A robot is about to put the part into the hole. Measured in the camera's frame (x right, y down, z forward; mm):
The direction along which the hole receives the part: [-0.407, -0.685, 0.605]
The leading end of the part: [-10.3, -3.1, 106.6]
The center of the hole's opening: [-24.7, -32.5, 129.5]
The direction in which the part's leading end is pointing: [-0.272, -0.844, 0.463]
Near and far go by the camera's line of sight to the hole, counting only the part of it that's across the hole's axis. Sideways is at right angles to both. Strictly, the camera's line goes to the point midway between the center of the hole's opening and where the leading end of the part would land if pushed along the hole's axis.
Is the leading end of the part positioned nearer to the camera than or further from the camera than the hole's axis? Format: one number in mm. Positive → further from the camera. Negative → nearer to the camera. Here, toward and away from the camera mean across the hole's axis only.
1.6
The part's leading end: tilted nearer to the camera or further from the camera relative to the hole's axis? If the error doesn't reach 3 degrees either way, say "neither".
nearer
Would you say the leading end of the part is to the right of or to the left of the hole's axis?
left
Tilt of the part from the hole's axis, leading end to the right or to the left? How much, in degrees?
right, 10.7 degrees
